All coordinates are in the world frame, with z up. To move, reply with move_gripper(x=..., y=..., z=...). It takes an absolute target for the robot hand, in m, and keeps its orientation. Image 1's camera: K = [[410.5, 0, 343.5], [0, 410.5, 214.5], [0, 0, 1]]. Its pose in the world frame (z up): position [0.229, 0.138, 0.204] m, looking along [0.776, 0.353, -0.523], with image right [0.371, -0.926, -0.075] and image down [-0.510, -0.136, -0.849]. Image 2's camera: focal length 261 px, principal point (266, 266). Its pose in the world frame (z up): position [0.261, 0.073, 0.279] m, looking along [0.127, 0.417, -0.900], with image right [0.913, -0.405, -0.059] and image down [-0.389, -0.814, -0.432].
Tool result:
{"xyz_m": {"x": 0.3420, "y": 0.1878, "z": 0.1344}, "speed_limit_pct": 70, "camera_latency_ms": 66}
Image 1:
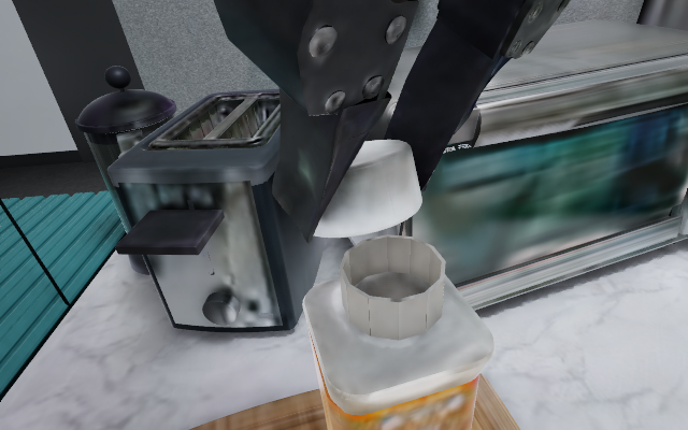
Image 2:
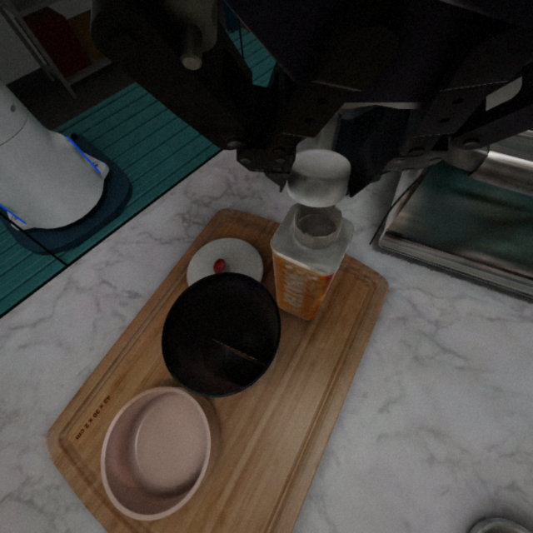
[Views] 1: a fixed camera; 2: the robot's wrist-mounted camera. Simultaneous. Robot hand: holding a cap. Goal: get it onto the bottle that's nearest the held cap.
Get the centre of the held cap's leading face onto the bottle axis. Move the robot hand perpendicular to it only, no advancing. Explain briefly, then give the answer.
Now at {"x": 0.3420, "y": 0.1878, "z": 0.1344}
Move by {"x": -0.0018, "y": -0.0114, "z": 0.0000}
x: 0.3420 - 0.0018 = 0.3402
y: 0.1878 - 0.0114 = 0.1764
z: 0.1344 + 0.0000 = 0.1344
Answer: move_gripper(x=0.3402, y=0.1764, z=0.1344)
